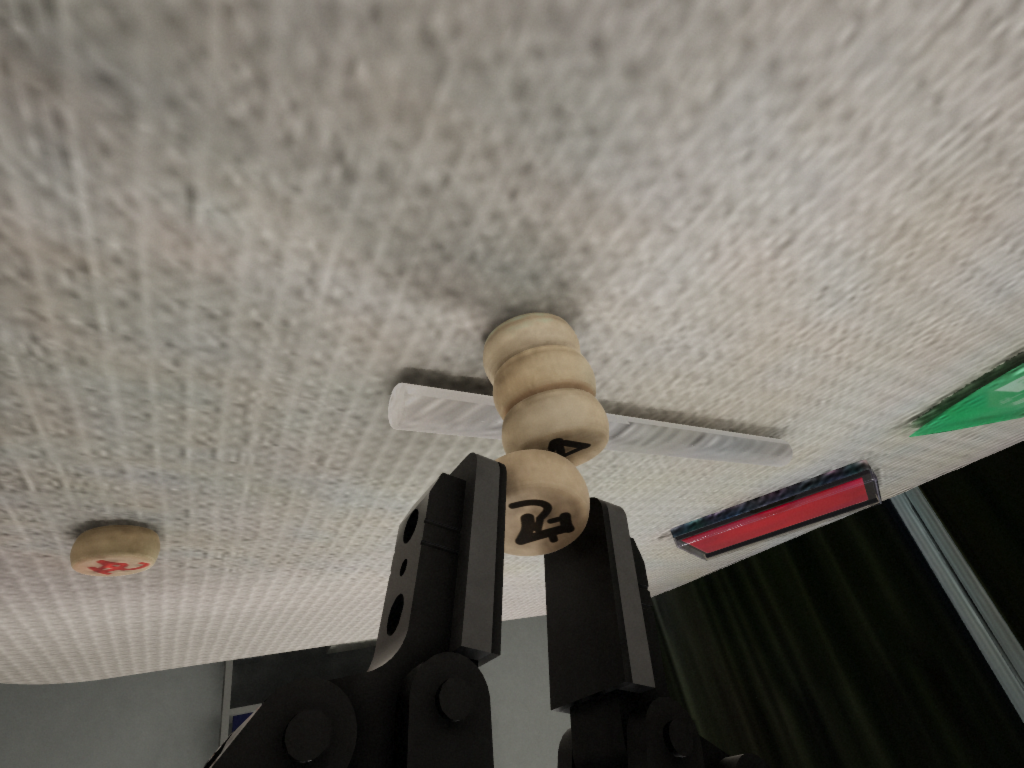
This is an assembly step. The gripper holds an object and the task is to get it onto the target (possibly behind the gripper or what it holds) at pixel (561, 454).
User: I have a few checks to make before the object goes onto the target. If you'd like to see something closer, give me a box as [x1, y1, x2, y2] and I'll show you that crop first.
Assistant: [380, 380, 670, 670]
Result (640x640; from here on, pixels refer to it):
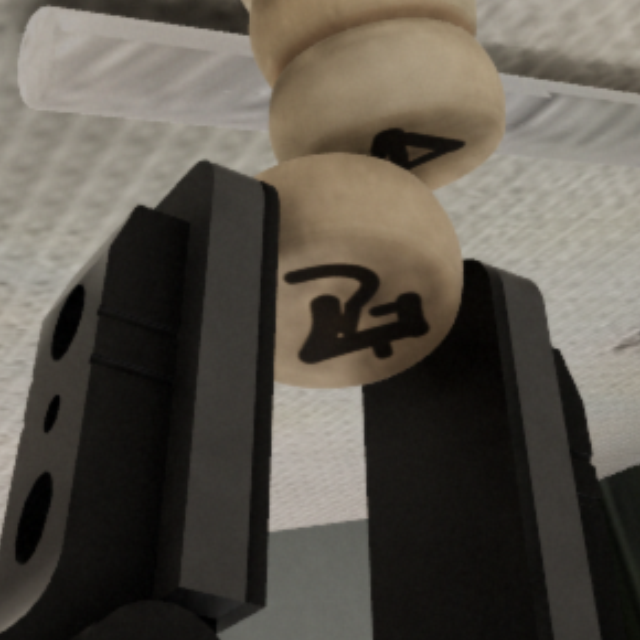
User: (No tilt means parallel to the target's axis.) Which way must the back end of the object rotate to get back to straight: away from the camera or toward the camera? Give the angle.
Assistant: Away from the camera, 22.0°
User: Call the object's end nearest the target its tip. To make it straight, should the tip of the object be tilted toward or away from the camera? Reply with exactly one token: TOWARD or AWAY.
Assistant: TOWARD
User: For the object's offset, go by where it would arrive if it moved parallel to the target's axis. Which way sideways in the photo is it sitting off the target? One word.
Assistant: left
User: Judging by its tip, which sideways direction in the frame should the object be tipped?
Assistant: Left
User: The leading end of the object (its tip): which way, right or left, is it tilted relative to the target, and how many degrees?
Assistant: Right, 3.5°
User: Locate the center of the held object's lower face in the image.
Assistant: [326, 230]
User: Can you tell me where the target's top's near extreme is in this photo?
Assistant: [391, 115]
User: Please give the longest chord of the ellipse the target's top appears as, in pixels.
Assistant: 224 px
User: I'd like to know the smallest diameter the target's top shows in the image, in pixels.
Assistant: 88 px
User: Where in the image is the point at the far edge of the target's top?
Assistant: [406, 204]
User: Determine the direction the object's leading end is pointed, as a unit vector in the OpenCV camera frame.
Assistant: [-0.07, -0.59, 0.80]
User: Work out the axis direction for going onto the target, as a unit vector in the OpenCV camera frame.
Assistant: [-0.20, -0.83, 0.52]
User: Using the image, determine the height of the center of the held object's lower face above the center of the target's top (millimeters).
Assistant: 5.5 mm
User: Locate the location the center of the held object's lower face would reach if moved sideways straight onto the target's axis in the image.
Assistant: [412, 211]
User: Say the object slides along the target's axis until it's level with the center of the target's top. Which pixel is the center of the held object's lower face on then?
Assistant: [315, 181]
